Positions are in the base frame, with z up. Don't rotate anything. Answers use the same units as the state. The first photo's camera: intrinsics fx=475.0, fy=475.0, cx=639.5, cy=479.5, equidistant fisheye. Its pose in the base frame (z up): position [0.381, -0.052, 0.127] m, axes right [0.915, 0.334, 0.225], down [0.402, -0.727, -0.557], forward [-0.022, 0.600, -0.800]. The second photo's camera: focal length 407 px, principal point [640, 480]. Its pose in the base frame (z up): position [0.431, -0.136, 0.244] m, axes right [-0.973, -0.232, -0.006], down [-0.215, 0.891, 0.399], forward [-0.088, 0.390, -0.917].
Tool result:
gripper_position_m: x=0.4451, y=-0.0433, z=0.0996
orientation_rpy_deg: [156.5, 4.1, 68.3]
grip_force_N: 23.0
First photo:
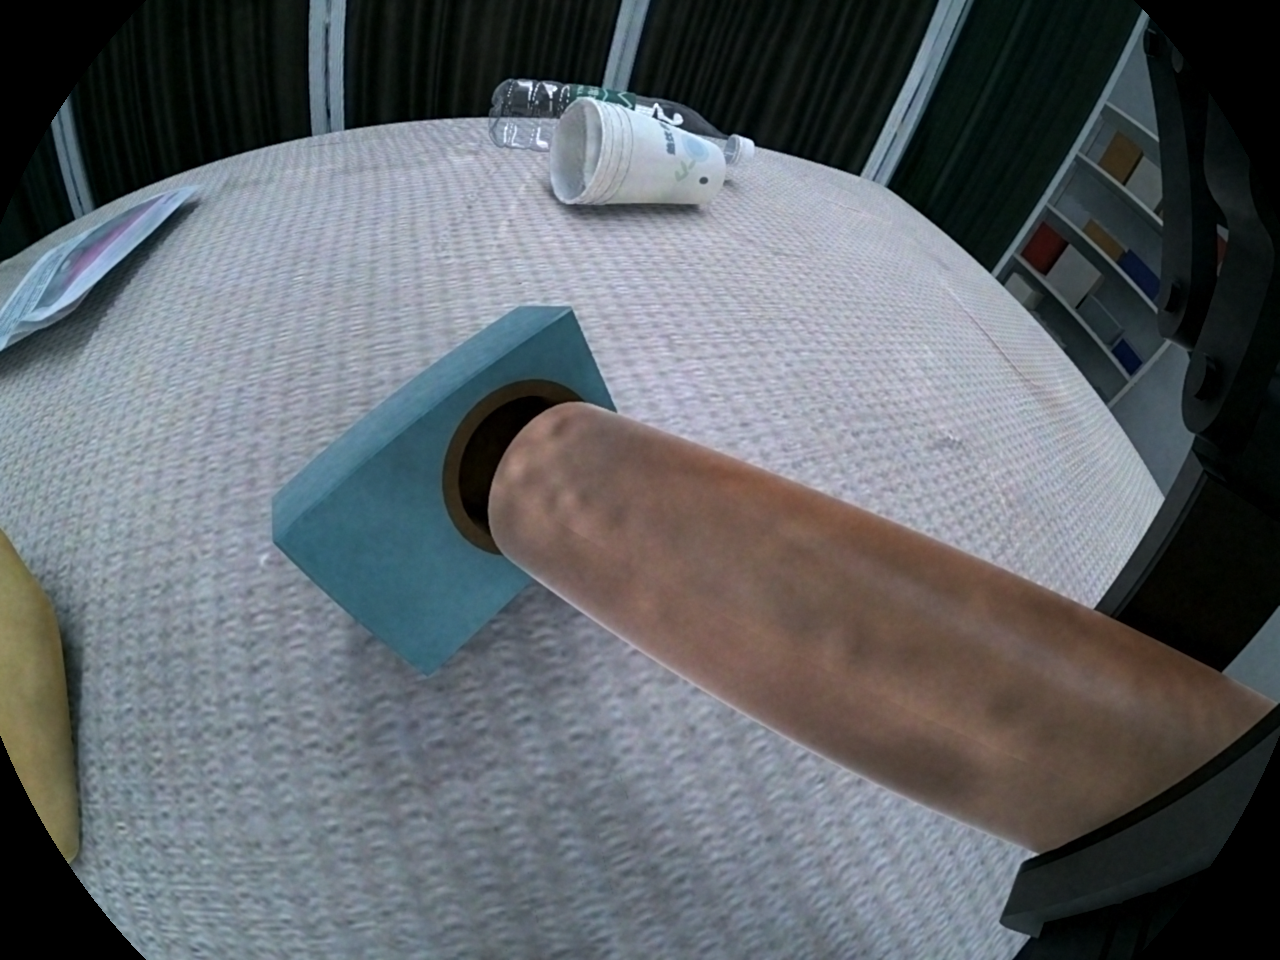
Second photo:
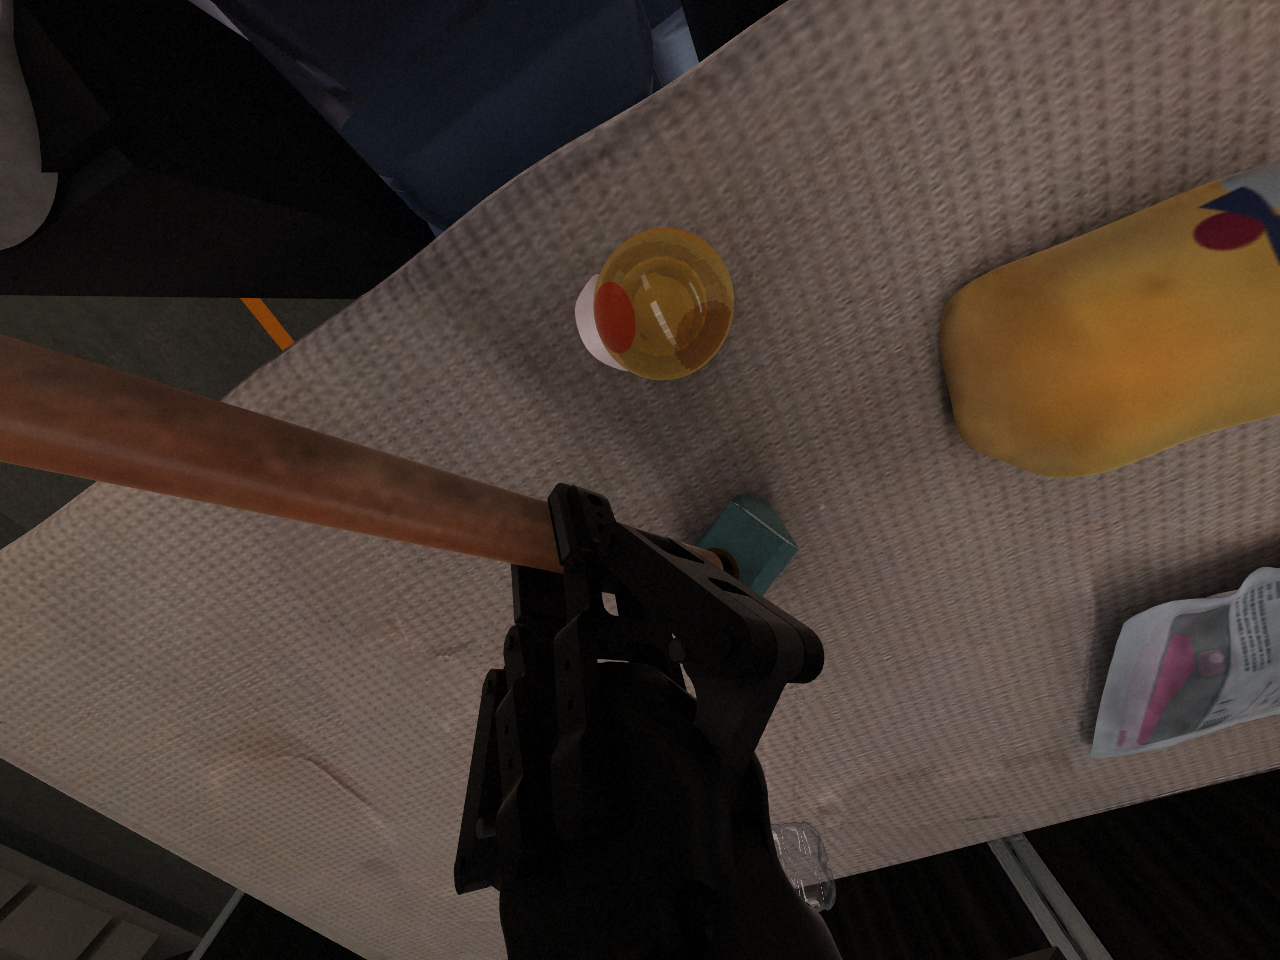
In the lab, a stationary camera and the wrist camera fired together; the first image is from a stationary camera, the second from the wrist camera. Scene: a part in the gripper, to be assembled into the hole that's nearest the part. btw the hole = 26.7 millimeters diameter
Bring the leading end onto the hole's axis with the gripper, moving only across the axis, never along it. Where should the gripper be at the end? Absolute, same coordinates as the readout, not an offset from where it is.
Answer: x=0.4474, y=-0.0424, z=0.0971

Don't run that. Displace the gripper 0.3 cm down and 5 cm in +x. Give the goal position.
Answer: x=0.4951, y=-0.0433, z=0.0966

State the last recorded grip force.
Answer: 23.0 N
